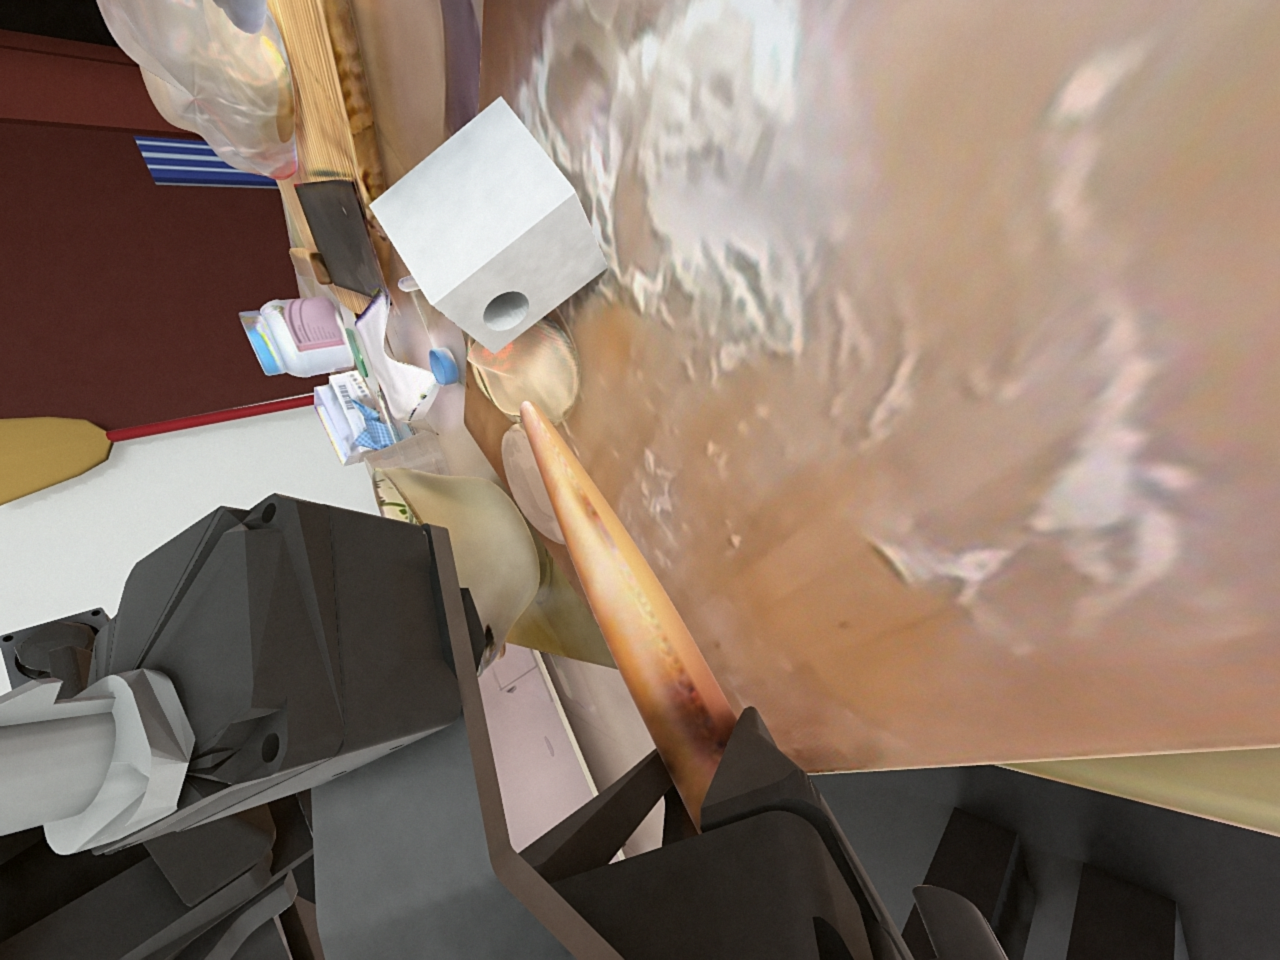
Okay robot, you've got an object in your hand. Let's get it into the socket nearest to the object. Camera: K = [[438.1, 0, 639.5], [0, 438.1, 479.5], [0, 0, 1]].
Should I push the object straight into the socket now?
No. Tilt the object's rear end 5 degrees right and 9 degrees toward the camera, pivoting on its leading end. Move the object 12 mm right and 1 mm away from the camera. Then slide it straight in.
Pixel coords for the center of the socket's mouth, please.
(506, 311)
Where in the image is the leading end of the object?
(525, 402)
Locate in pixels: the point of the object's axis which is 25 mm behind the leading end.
(560, 469)
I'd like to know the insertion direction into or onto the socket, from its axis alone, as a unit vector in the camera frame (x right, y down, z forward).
[-0.55, -0.80, 0.22]
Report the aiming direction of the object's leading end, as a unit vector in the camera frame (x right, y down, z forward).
[-0.47, -0.88, 0.07]
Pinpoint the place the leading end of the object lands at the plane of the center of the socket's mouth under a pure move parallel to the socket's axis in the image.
(476, 327)
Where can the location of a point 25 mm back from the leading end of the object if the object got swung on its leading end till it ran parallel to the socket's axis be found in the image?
(564, 463)
